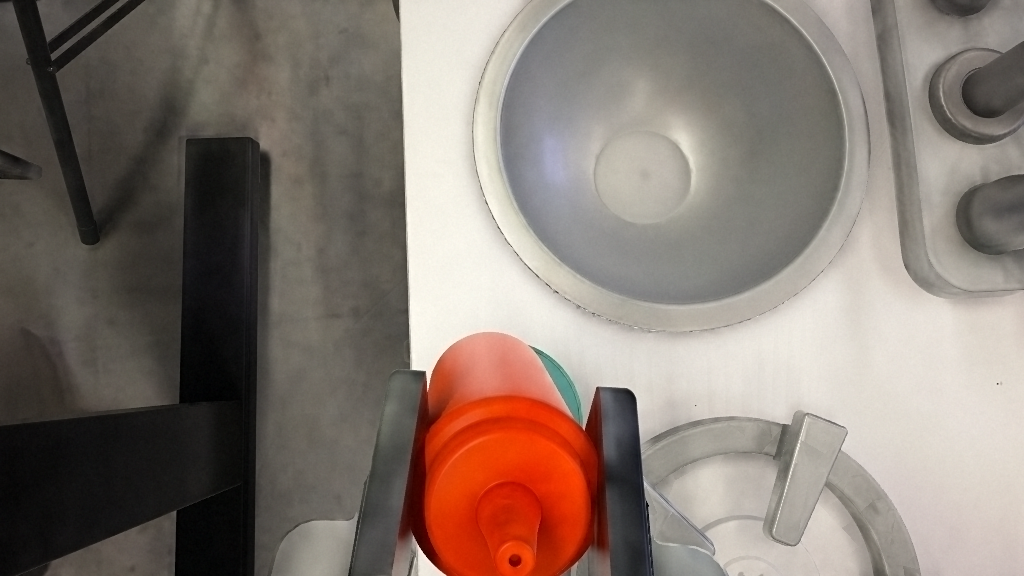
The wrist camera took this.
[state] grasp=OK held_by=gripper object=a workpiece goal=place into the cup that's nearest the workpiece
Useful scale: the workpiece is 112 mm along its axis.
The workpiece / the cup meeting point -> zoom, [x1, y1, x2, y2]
[310, 110, 760, 560]
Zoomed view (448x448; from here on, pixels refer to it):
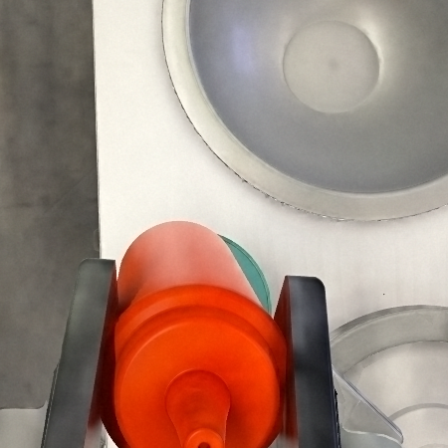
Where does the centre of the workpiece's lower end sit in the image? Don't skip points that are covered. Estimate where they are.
(178, 279)
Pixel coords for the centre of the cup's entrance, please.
(191, 309)
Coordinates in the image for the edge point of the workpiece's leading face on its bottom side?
(177, 337)
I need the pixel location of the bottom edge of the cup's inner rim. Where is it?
(191, 388)
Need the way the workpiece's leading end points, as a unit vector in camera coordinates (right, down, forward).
[-0.07, -0.07, 1.00]
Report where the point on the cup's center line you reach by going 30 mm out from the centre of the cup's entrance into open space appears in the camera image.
(191, 316)
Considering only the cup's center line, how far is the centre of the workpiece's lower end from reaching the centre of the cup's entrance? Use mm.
Hard to tell when looking along the axis: roughly 0 to 11 mm. A side view would help.
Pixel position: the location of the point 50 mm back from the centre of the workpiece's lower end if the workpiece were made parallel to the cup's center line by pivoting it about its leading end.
(174, 282)
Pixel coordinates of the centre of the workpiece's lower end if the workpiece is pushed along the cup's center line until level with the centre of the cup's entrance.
(178, 278)
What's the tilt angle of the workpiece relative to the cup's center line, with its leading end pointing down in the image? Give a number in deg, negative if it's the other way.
-11
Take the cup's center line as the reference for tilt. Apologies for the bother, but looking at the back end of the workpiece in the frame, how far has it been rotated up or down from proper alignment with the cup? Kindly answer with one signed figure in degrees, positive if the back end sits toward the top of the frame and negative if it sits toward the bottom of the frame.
-11°
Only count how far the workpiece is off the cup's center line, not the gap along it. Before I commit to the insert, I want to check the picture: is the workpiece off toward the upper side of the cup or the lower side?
It's off toward the upper side in the picture.
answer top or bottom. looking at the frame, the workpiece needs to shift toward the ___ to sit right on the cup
bottom
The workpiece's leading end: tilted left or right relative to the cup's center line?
left
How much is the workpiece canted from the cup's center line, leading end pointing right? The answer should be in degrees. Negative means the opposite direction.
-3
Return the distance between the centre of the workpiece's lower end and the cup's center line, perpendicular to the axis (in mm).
10.2 mm
